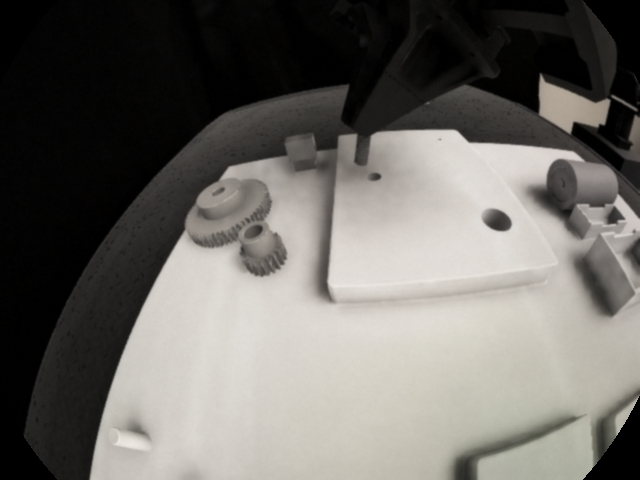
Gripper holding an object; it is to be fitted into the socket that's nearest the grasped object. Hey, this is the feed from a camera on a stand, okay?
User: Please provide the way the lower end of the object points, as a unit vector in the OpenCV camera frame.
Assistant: [-0.04, 0.76, 0.64]
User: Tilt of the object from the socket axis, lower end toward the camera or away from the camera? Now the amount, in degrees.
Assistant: 6° toward
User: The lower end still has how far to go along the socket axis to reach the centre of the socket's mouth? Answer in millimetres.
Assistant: 7 mm
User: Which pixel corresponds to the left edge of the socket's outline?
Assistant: [365, 177]
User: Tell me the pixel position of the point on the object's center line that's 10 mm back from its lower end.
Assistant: [362, 147]
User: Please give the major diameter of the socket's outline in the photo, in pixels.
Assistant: 15
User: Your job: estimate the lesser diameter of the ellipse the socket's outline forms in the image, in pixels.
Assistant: 8
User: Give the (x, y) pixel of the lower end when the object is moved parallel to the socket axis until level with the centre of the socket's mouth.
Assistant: [361, 174]
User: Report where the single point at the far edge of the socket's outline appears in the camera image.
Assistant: [373, 172]
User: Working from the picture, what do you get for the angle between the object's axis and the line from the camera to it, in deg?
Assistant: 69
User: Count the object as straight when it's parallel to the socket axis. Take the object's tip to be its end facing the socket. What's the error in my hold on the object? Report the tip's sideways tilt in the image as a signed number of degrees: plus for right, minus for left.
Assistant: -12°
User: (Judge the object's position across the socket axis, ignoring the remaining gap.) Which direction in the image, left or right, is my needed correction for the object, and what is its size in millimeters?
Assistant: Right, 7 mm
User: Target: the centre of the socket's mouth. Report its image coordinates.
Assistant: [373, 176]
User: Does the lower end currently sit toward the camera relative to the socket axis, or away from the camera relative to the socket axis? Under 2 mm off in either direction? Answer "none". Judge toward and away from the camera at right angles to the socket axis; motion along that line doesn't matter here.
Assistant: away
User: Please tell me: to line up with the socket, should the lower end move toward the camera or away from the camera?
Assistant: toward
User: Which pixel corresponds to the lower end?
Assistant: [360, 163]
